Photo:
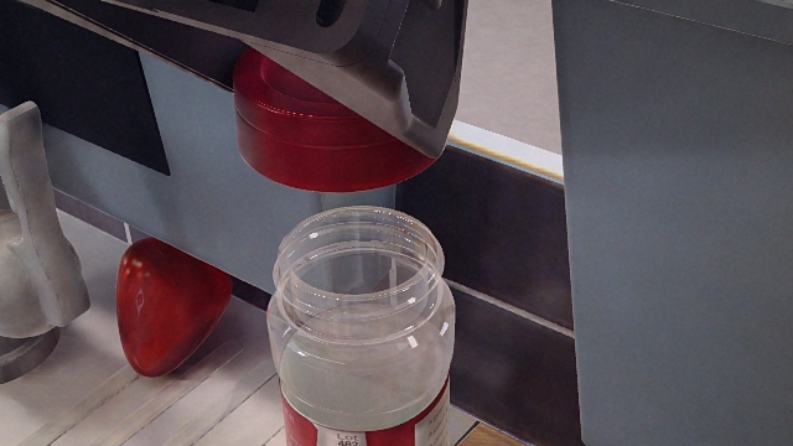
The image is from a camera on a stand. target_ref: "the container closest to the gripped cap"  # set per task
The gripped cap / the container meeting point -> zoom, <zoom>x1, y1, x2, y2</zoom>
<zoom>140, 30, 490, 380</zoom>
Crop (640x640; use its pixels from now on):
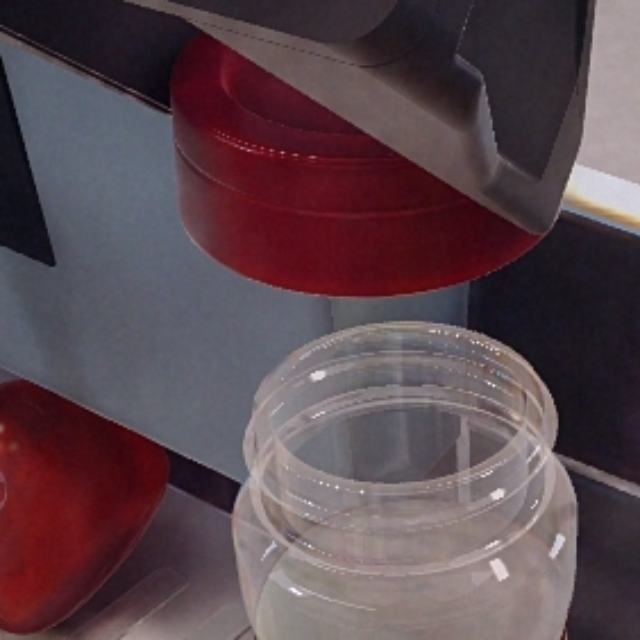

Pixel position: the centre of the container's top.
[398, 401]

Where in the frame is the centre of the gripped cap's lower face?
[371, 194]

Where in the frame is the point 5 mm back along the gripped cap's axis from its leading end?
[369, 156]

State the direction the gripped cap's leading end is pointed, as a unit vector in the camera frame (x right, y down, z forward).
[0.01, 0.82, 0.57]

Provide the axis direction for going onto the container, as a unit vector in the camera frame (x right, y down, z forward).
[0.02, 0.82, 0.57]

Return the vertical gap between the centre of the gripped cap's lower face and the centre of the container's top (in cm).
3.01 cm

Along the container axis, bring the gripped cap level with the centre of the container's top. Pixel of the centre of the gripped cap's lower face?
[383, 401]

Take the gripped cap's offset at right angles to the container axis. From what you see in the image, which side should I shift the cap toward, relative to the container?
The right

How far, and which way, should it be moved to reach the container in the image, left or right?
1.8 mm right

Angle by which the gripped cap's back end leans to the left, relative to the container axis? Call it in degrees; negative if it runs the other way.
-1

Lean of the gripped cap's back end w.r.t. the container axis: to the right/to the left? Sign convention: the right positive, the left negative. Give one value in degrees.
1

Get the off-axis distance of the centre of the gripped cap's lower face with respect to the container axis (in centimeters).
0.18 cm
